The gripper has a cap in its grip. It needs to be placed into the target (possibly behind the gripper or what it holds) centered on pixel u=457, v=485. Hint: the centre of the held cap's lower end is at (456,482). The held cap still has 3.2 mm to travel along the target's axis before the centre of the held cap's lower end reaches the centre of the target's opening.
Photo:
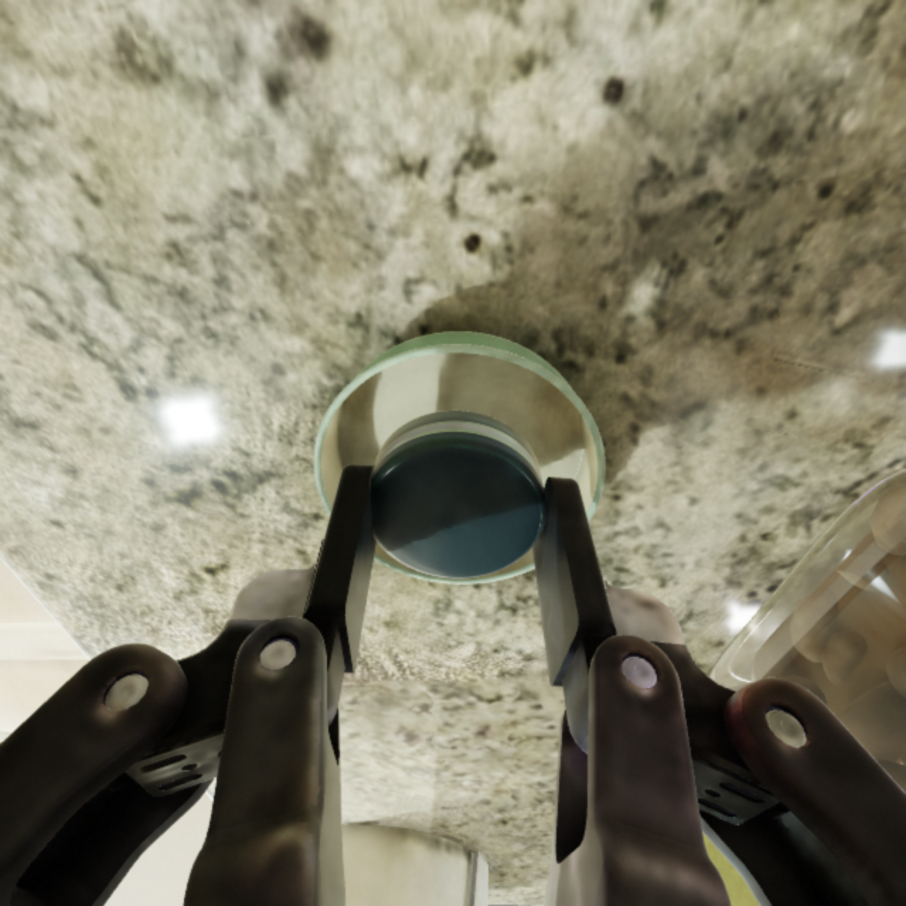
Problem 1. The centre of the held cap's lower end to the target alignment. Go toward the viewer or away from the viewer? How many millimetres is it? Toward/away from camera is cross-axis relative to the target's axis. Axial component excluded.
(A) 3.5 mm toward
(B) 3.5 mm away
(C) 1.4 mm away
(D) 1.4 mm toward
B
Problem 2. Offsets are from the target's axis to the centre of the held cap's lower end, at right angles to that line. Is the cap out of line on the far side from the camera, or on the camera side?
On the camera side, 3.5 mm.
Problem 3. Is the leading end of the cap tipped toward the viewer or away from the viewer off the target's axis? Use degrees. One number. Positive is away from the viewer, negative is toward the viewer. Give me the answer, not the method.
-1
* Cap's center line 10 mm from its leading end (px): (455,509)
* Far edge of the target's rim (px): (451,581)
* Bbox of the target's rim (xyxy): [321, 354, 599, 580]
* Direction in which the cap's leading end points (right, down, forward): [0.04, -0.56, 0.83]
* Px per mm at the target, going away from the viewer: 3.2
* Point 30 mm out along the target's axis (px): (452,576)
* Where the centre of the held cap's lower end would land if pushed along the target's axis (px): (457,474)
